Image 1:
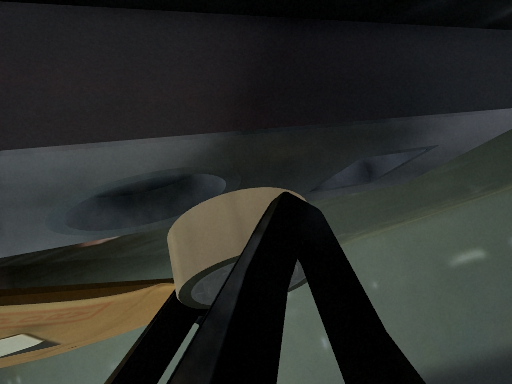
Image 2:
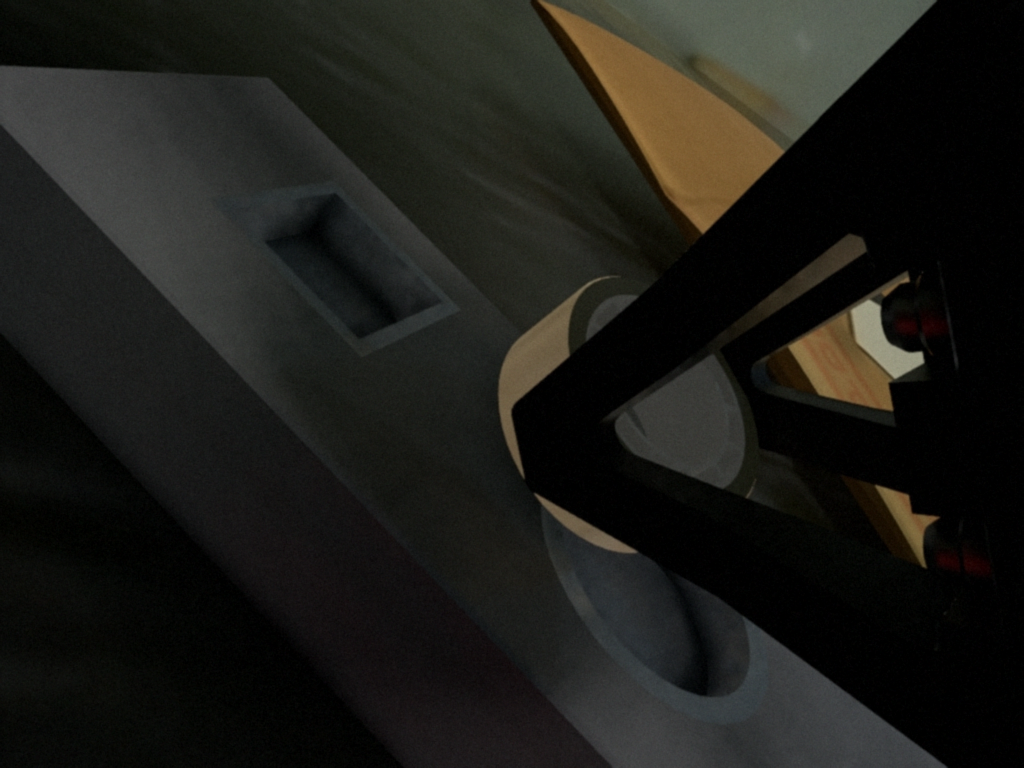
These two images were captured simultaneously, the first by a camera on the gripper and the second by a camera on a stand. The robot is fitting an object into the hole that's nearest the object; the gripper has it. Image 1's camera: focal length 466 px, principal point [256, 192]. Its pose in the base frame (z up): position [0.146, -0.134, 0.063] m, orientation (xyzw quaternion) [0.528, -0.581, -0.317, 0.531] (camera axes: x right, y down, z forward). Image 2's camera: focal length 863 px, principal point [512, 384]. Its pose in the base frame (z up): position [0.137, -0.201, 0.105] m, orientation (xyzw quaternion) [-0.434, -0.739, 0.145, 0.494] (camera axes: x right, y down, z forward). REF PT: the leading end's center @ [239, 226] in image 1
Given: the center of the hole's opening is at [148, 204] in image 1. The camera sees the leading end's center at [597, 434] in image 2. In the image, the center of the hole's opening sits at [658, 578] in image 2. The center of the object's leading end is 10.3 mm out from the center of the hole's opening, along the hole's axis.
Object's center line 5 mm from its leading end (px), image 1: [243, 241]
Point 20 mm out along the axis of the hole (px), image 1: [166, 277]
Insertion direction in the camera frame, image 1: [-0.28, -0.93, 0.23]
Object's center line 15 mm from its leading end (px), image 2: [659, 395]
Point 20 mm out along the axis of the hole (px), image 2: [743, 511]
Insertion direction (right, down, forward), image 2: [-0.60, 0.64, 0.47]
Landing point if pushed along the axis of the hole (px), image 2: [558, 470]
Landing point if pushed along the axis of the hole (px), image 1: [229, 193]
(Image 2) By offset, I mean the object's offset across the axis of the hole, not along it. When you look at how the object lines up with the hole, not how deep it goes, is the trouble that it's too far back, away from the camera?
No
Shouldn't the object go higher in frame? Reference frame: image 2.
No
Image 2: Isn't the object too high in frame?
Yes
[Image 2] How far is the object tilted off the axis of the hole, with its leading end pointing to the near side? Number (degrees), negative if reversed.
-12
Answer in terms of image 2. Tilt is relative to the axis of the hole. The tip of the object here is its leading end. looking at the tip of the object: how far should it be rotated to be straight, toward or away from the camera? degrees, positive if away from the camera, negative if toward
-12°
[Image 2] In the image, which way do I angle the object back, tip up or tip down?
Tip down
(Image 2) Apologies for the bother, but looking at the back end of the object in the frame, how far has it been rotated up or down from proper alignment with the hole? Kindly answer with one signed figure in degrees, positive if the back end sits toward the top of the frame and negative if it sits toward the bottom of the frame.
-10°
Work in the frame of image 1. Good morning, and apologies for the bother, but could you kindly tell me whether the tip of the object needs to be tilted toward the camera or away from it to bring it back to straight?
Toward
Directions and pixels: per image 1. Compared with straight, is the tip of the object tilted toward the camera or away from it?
The tip is tilted 16° away from the camera.
